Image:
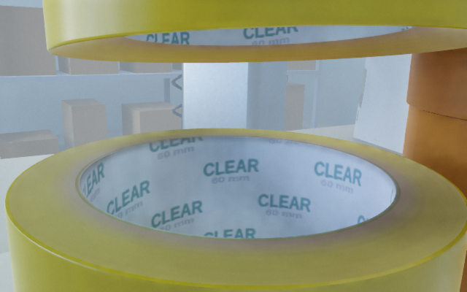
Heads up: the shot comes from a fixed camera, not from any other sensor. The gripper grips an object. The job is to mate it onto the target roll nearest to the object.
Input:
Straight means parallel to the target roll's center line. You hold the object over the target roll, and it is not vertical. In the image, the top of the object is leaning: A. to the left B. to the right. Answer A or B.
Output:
A

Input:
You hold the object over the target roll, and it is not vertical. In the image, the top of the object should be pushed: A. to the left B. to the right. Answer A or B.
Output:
B

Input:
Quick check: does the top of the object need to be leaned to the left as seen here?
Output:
No.

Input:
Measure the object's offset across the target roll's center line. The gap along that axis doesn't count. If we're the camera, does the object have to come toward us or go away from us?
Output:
toward us

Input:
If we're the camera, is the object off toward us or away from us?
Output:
away from us

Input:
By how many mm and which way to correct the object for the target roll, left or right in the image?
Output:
7.0 mm left

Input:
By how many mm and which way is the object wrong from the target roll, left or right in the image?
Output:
7.0 mm right

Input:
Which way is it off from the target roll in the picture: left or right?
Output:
Right

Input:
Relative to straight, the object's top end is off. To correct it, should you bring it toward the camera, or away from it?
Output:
toward

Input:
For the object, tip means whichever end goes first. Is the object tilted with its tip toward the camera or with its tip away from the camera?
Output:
It's tilted 5° with its tip toward the camera.
